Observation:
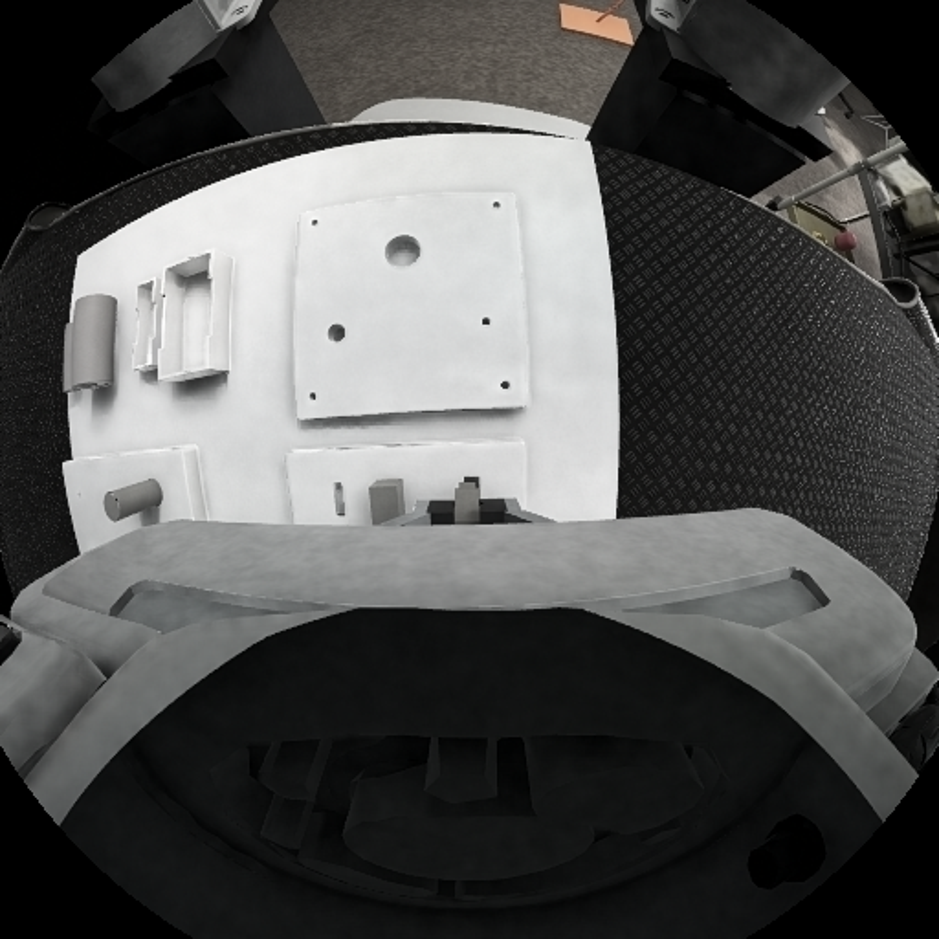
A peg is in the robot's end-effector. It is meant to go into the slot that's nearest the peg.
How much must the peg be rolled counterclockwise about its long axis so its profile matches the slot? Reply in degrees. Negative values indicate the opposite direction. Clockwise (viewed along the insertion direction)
3

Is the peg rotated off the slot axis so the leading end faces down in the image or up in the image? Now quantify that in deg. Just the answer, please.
10° up

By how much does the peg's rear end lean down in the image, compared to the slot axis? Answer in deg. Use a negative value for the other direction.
10

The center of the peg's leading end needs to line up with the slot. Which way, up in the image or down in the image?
Down

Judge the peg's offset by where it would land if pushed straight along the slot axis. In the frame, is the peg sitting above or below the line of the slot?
Above
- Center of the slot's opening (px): [472, 497]
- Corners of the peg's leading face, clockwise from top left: [458, 482], [475, 482], [474, 521], [459, 521]
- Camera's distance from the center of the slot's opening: 17.5 cm
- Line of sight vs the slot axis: 14°
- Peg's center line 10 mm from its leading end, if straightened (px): [467, 508]
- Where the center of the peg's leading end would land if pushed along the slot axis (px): [466, 493]
